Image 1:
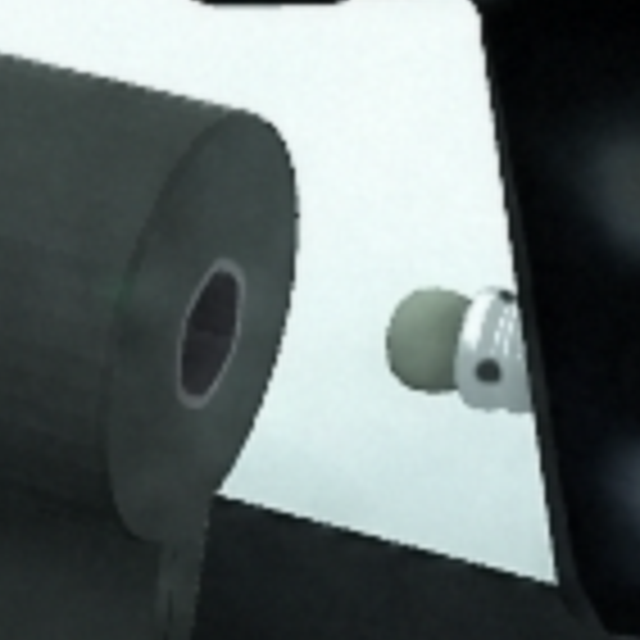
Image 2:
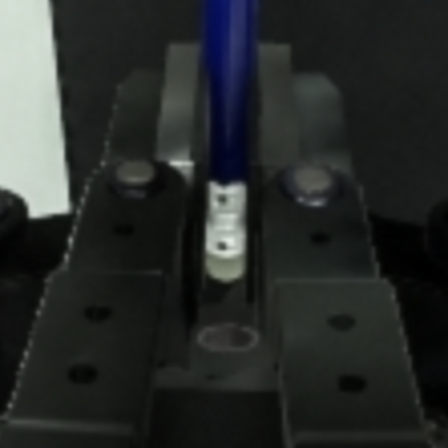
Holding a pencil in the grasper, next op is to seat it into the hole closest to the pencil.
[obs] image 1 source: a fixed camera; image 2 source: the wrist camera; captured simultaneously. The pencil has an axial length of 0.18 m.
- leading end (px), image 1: [389, 334]
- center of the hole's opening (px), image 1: [210, 334]
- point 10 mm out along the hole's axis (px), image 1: [360, 376]
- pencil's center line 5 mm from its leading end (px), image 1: [469, 346]
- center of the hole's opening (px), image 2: [227, 337]
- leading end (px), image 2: [225, 277]
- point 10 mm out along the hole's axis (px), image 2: [227, 278]
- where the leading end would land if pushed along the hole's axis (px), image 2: [226, 347]
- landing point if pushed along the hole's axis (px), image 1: [212, 286]
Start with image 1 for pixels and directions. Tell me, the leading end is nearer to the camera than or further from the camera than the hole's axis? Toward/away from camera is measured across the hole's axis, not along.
nearer
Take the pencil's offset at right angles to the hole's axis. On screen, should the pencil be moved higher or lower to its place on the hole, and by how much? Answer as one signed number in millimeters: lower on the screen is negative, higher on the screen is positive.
-2.8 mm
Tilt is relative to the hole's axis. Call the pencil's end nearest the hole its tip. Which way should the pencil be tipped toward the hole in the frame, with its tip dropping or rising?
rising
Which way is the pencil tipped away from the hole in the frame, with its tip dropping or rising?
dropping
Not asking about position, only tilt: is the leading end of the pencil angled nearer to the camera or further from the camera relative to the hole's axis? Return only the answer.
further
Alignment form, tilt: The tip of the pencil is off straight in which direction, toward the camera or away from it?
The tip is off straight by 6° away from the camera.
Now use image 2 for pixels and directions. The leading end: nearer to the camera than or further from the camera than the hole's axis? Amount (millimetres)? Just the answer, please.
3.3 mm nearer
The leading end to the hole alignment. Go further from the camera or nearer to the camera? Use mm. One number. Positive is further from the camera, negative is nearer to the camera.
+3.3
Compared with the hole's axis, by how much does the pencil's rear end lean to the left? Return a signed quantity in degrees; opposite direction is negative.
-1
